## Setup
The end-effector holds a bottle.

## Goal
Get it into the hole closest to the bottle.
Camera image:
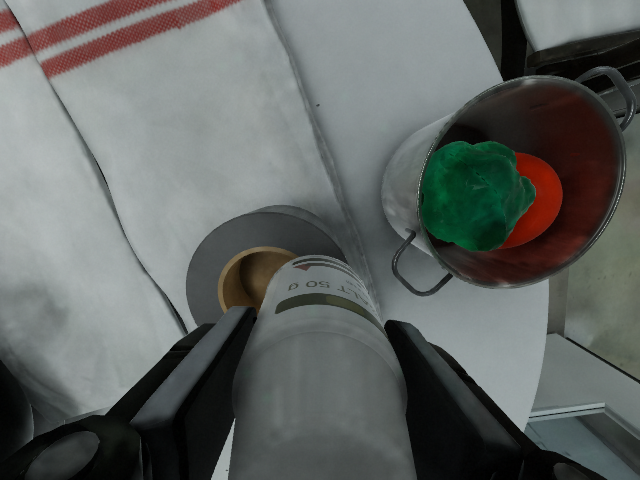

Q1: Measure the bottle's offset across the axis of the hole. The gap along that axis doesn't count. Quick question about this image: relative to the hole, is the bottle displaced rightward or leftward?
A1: It's displaced rightward.
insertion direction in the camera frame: [-0.02, -0.22, 0.98]
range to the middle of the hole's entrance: 12.9 cm
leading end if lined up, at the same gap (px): (261, 317)
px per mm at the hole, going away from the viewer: 1.7

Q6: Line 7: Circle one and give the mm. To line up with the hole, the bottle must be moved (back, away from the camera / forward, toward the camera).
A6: Back, away from the camera, 11 mm

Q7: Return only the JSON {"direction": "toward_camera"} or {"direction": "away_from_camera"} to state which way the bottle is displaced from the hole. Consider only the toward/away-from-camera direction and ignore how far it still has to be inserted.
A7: {"direction": "toward_camera"}
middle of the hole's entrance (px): (270, 295)
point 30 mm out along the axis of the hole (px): (256, 329)
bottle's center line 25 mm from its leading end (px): (318, 336)

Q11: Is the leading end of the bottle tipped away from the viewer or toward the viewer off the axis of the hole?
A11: away

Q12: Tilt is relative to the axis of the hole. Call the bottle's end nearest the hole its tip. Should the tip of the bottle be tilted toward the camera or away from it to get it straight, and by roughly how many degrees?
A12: Toward the camera, 4°

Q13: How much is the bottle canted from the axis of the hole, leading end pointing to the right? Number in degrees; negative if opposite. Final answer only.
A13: 1
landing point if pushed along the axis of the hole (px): (317, 284)
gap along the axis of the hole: 21 mm
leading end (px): (317, 304)
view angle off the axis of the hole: 28°
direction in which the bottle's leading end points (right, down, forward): [-0.02, -0.16, 0.99]
